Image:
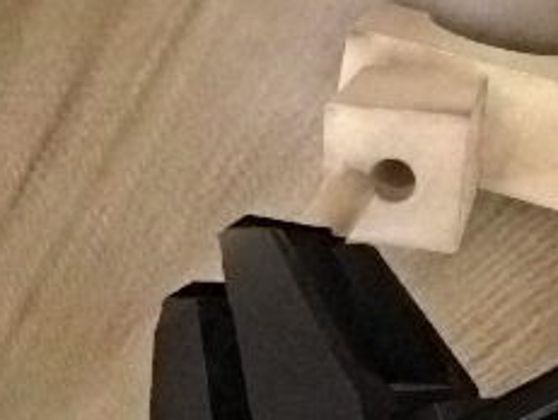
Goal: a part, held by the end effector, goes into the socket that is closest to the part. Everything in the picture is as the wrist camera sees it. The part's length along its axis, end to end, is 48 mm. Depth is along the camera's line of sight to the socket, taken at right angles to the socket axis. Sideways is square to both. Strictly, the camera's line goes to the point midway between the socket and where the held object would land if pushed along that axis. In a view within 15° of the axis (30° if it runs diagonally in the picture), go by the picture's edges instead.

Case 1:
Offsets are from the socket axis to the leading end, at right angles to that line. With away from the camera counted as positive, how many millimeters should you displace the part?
-4.9 mm
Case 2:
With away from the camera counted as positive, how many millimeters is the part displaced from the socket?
4.9 mm
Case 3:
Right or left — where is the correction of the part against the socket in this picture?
Right
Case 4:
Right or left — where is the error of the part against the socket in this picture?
Left
